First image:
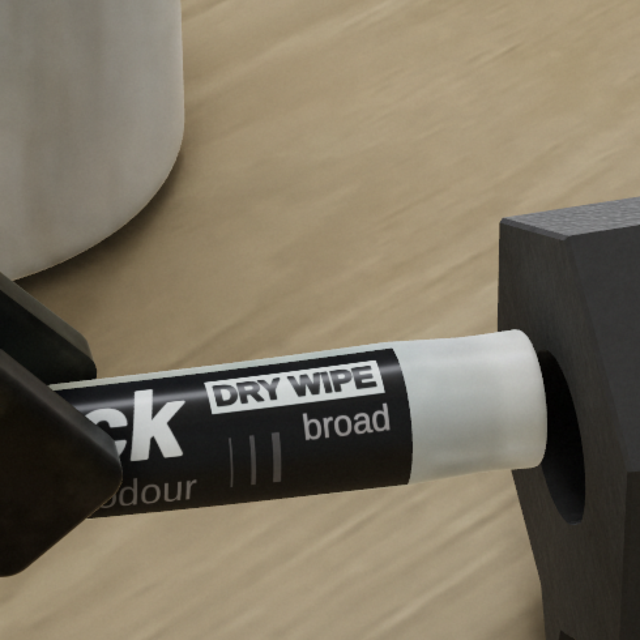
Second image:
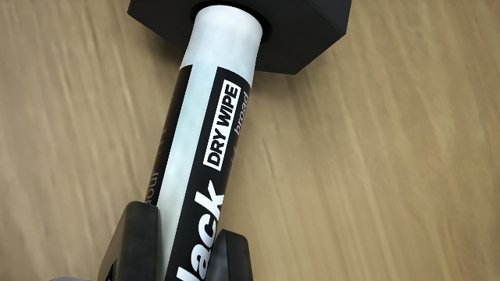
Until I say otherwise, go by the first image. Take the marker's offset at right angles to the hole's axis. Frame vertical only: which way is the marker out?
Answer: Toward the top
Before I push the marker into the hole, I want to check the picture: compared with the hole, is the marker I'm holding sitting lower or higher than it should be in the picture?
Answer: higher
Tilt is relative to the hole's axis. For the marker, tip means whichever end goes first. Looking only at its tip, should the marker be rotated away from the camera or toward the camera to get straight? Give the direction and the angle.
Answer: Toward the camera, 2°
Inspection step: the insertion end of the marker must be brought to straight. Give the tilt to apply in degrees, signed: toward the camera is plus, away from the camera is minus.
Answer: 2°
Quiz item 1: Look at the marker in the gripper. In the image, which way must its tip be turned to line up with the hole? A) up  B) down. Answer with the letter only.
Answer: A
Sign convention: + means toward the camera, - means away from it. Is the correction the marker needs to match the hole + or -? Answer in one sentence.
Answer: The correction is -.
